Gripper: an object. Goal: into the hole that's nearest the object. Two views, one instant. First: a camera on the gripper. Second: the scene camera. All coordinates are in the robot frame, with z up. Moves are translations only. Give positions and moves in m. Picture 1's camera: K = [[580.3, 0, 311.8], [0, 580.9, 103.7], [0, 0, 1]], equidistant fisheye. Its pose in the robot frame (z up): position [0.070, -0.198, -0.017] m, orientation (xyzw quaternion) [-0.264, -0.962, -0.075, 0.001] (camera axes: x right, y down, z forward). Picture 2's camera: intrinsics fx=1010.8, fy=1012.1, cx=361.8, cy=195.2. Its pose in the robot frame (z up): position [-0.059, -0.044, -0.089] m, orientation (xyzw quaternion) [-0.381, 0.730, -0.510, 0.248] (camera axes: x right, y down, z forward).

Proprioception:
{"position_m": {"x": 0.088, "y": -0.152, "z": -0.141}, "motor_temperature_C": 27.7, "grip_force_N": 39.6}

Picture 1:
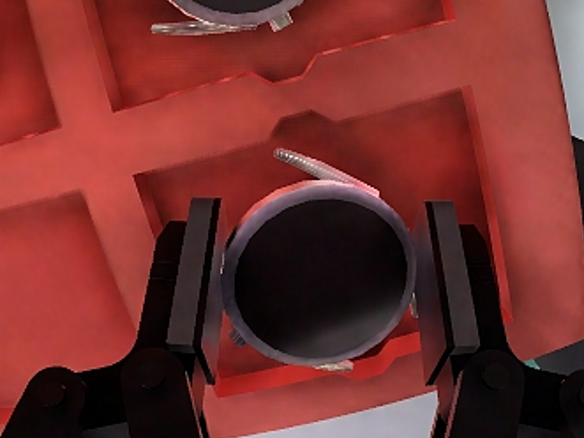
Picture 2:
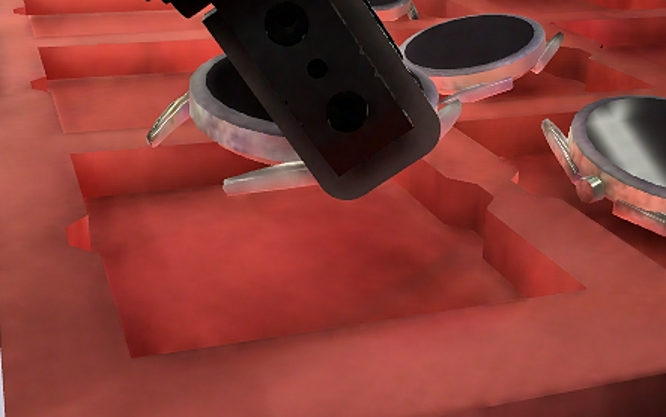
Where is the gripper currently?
{"x": 0.088, "y": -0.152, "z": -0.141}
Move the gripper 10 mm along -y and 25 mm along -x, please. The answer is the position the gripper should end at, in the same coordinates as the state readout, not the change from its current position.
{"x": 0.063, "y": -0.162, "z": -0.141}
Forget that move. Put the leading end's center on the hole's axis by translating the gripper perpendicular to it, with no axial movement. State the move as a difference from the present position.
{"x": -0.003, "y": 0.007, "z": 0.000}
